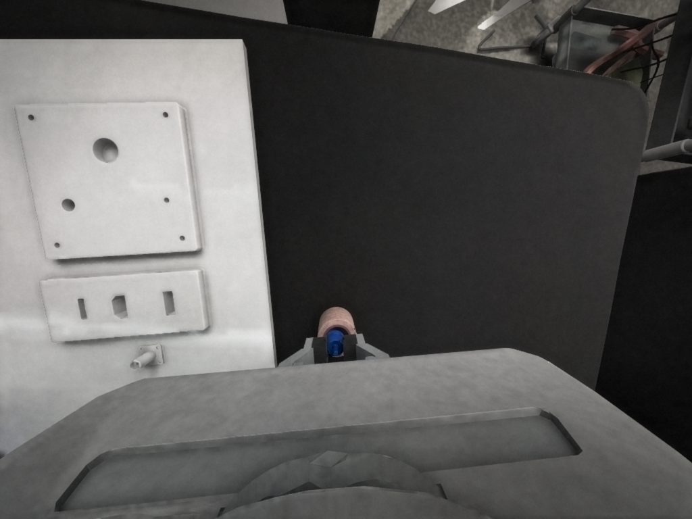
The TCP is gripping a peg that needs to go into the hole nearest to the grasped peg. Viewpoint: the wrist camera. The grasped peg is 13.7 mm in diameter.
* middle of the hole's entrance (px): (337, 338)
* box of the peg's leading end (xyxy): [326, 329, 343, 346]
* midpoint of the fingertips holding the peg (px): (335, 344)
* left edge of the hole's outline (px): (325, 339)
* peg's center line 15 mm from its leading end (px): (335, 348)
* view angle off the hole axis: 26 degrees
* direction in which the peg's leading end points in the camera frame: [-0.06, -0.13, 0.99]
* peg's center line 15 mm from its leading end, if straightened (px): (335, 348)
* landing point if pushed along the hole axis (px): (335, 336)
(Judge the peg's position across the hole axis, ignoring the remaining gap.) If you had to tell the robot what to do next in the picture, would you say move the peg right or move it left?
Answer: I'd say move it right.
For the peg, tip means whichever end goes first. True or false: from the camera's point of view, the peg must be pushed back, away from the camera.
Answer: True
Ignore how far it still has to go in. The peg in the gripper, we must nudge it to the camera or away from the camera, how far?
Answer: Away from the camera, 2.1 mm.
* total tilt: 2 degrees
